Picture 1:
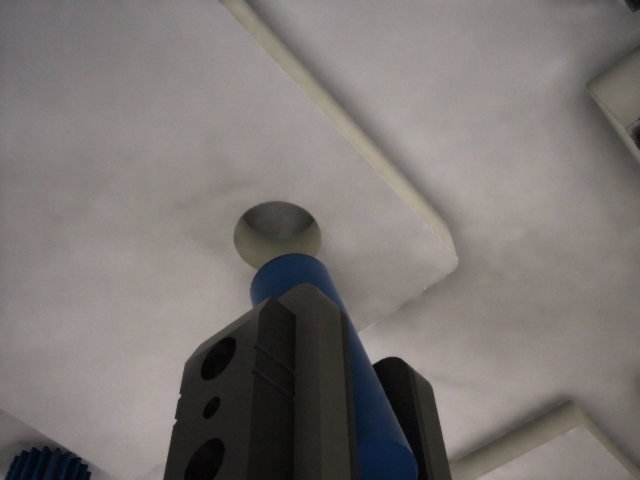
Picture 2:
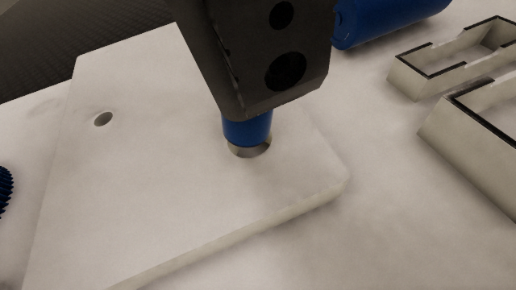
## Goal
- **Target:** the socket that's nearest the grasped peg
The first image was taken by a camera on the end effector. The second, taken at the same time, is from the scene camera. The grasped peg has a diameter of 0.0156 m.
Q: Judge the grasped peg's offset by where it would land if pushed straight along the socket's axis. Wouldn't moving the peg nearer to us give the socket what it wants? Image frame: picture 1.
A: Yes
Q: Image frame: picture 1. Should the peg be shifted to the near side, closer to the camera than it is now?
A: Yes
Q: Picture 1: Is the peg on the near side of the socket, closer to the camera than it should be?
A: No
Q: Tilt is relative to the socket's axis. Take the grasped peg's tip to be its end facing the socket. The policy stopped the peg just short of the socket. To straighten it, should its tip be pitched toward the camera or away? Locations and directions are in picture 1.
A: Its tip should be pitched toward the camera.
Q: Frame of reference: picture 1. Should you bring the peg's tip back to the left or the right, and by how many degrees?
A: The right, 11.1°
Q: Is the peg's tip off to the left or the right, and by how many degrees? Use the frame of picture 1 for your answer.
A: The left, 11.1°
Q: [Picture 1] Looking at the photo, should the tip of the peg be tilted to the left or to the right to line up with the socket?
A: To the right.
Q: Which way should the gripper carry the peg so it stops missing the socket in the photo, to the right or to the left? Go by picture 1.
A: It should carry it to the left.
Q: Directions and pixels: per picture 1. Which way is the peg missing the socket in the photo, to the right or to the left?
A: It's missing it to the right.
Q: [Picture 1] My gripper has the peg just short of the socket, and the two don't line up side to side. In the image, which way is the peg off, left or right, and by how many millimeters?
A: Right, 3.0 mm
